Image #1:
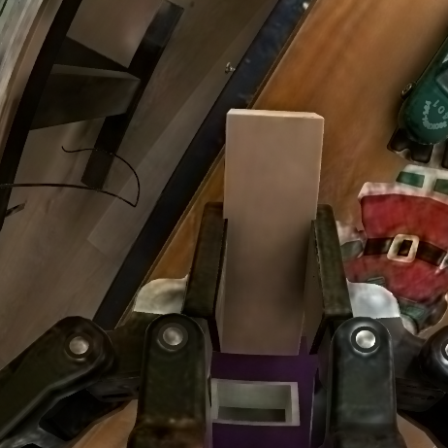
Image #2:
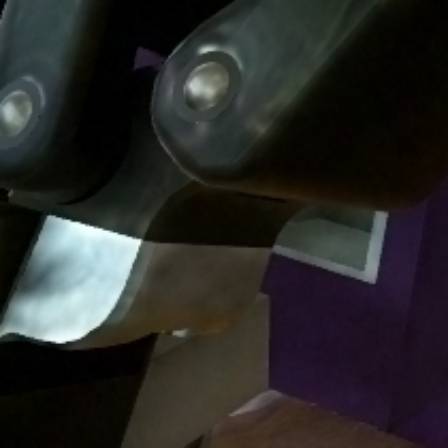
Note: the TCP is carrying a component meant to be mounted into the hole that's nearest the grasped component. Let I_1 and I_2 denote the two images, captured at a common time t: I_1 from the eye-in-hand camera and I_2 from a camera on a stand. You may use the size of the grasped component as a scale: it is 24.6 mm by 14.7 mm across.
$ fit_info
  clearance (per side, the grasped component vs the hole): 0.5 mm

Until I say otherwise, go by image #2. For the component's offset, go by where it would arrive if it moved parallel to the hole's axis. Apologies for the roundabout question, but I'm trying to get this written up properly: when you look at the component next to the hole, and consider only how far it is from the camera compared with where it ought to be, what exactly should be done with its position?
Move it closer to the camera

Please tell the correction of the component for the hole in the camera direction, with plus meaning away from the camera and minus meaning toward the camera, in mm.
-7.1 mm

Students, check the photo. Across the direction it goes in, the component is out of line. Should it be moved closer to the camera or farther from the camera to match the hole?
Closer

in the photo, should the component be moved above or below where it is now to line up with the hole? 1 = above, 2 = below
1

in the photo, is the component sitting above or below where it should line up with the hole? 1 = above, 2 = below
2

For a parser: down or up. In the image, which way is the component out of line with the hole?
down

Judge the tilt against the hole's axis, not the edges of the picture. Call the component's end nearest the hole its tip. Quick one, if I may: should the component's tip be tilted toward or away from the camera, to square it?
Away

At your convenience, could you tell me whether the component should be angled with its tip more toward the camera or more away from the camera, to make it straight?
Away

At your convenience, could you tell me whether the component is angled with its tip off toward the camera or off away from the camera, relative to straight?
Toward

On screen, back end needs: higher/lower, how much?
Higher, 9.4°
